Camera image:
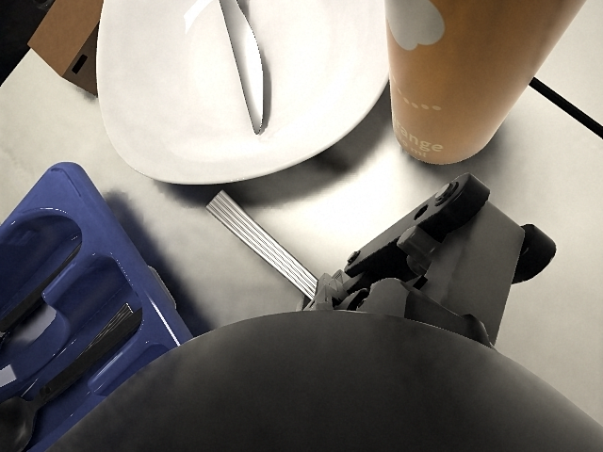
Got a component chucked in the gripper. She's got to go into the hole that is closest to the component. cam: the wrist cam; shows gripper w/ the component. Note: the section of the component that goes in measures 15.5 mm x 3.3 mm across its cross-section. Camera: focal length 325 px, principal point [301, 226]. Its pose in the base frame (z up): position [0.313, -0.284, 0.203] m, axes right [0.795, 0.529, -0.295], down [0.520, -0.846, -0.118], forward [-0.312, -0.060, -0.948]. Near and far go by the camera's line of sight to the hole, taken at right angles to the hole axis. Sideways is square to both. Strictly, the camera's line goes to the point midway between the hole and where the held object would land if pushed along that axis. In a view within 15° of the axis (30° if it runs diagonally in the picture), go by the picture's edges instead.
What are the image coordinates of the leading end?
[213, 198]

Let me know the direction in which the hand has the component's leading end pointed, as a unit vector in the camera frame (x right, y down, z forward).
[-0.71, -0.60, 0.36]

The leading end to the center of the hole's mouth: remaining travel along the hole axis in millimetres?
178 mm

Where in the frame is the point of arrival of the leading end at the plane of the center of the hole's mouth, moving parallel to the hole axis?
[67, 61]

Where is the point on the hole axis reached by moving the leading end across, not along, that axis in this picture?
[223, 196]

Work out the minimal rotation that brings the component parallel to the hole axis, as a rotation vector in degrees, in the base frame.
[0, 3, -1]

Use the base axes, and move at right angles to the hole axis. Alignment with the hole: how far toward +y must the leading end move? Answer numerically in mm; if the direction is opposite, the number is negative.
3

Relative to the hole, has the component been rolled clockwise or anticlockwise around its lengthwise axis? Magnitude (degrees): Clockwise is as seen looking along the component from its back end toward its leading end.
Clockwise, 12.3 degrees

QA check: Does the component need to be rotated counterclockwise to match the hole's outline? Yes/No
Yes

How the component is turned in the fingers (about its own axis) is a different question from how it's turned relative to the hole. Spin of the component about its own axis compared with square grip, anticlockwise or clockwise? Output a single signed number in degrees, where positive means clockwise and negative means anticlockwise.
11.6

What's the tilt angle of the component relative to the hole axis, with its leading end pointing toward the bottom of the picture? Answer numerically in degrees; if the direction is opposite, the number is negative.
0.4

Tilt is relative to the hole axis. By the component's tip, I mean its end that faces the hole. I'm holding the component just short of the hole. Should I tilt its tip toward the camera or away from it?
Toward the camera.

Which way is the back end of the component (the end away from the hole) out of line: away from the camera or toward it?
Toward it

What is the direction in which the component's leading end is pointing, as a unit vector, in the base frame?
[-0.99, 0.11, -0.06]

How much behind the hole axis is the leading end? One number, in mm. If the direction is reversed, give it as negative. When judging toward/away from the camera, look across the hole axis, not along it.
-7

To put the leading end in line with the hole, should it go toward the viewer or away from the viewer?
Away

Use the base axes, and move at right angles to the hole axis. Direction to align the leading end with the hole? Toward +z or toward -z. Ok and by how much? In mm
-z, 8 mm
